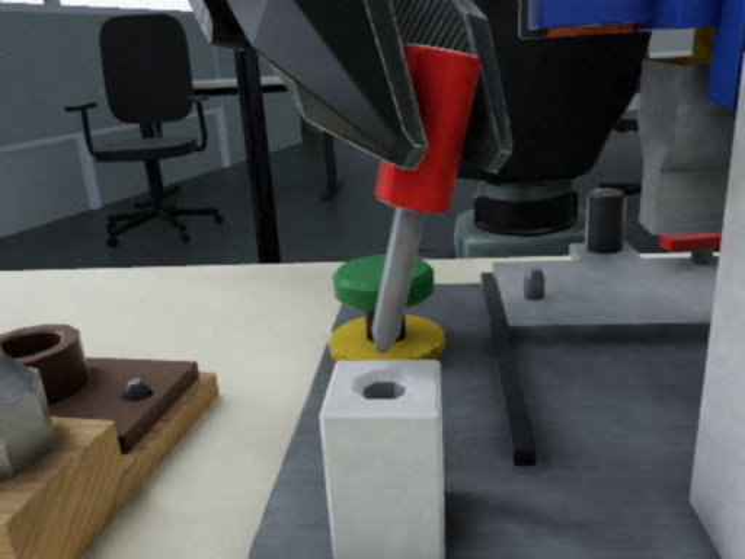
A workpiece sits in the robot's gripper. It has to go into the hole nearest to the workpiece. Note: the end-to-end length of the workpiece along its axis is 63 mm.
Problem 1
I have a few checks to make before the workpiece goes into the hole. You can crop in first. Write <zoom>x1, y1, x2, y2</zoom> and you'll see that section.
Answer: <zoom>230, 240, 500, 510</zoom>
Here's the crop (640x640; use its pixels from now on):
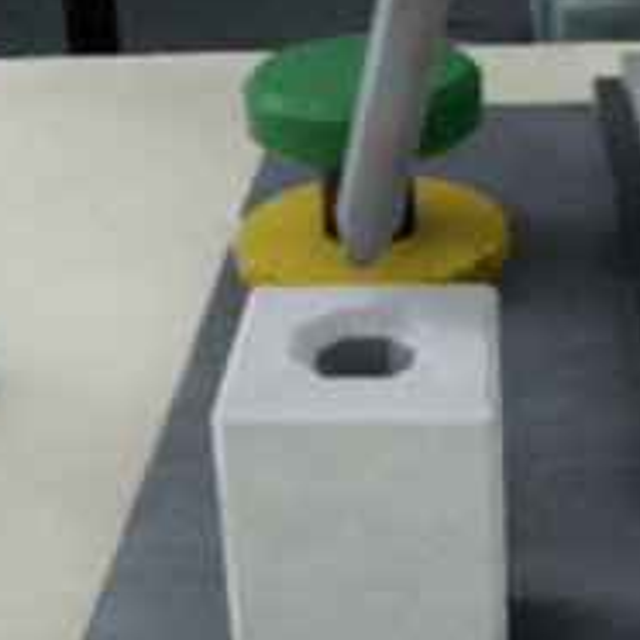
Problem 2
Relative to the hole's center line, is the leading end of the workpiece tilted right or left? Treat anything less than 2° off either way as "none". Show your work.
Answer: Leading end at (358, 265)
20 mm back along its center line: (400, 59)
If it were straight, that would be at (346, 58)
The difference has a component of 54.5 px right
At about 11.35 px/mm, that's 54.5 / 11.35 = 4.8 mm
Its upper end leans asin(4.8 / 20) = 14° that way, so its leading end points left
Answer: left
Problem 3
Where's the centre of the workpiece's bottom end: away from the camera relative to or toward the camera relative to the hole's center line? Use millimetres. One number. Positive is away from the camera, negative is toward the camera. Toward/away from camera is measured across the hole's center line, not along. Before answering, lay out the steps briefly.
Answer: Leading end at (358, 265), hole at (363, 341)
Gap along the axis ≈ 4.6 mm
Pushed straight in, it lands at (361, 310)
Its miss has a component of 31.2 px away from the camera
Scale that way ≈ 5.21 px/mm
Offset = 31.2 / 5.21 = 6.0 mm
Answer: 6.0
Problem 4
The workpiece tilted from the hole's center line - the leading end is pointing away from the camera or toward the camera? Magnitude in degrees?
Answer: toward, 2°
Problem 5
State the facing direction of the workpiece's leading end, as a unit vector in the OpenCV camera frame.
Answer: [-0.18, 0.94, 0.29]
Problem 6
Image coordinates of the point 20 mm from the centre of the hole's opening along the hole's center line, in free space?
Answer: (350, 131)
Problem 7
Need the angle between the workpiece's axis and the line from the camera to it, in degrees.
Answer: 67°
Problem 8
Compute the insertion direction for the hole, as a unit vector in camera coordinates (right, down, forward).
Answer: [0.06, 0.94, 0.33]
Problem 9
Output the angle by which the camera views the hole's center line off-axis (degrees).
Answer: 62°
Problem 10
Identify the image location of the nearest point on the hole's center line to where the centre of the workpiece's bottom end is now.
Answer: (360, 295)
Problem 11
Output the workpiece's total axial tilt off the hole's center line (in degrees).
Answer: 14°
